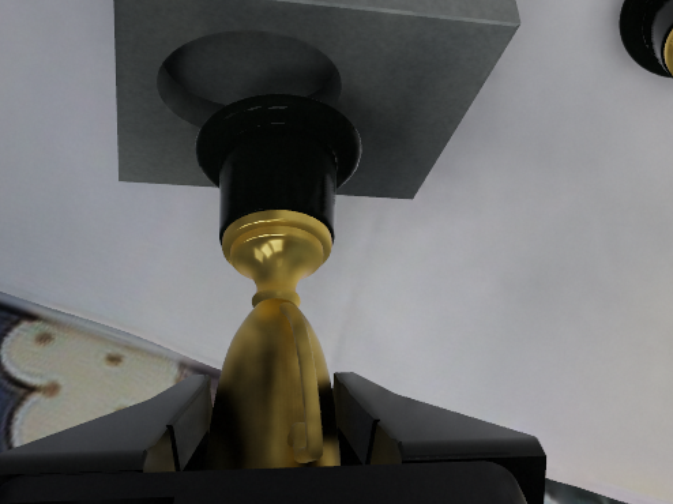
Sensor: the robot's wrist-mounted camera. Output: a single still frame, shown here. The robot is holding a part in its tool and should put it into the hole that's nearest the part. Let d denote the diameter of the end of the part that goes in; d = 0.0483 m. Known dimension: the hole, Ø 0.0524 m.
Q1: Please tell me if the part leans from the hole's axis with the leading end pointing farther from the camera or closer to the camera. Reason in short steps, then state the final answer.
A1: If it were straight, the part would be seen about 59° from end-on
It's seen about 50° from end-on
Its tail end leans 59 - 50 = 9° closer to the camera, so its leading end points farther from the camera
Final answer: farther
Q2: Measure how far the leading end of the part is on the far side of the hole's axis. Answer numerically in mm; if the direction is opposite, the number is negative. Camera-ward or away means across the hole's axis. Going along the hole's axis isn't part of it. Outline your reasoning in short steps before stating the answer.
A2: Leading end at x=278, y=150, hole at x=250, y=88
Gap along the axis ≈ 12.0 mm
Pushed straight in, it lands at x=279, y=116
Its miss has a component of 27.1 px farther from the camera
Scale that way ≈ 1.91 px/mm
Offset = 27.1 / 1.91 = 14.2 mm
Final answer: 14.2
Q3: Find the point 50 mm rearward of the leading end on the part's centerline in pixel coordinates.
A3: x=276, y=306
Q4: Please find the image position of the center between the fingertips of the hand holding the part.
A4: x=272, y=401
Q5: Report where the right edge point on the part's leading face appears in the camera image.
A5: x=360, y=151
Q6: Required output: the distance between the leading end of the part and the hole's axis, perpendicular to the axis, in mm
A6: 16.6 mm
